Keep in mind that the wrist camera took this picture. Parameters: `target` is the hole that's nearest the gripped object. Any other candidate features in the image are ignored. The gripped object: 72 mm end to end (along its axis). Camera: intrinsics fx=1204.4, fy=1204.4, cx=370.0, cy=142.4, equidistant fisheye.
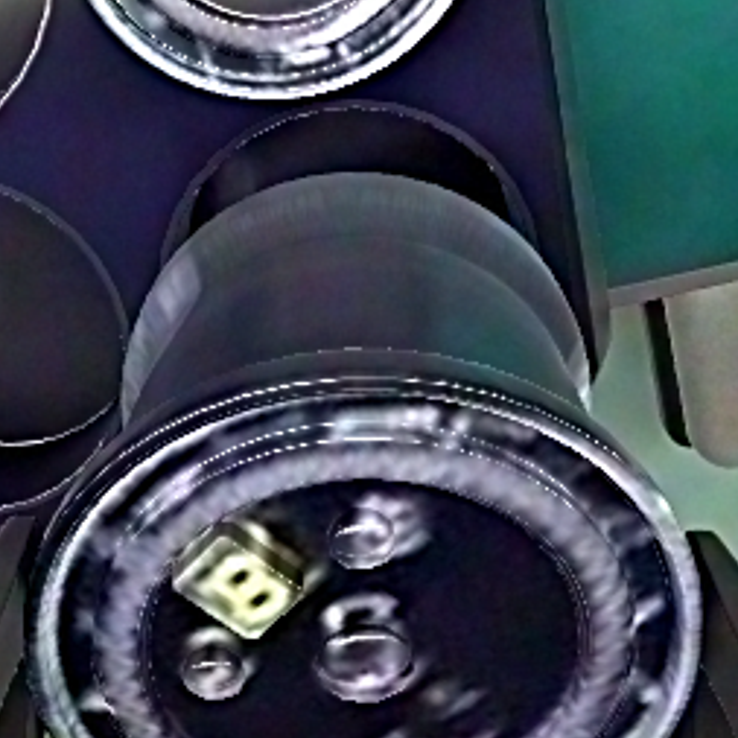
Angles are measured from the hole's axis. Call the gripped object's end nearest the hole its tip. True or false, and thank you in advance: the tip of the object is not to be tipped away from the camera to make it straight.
False
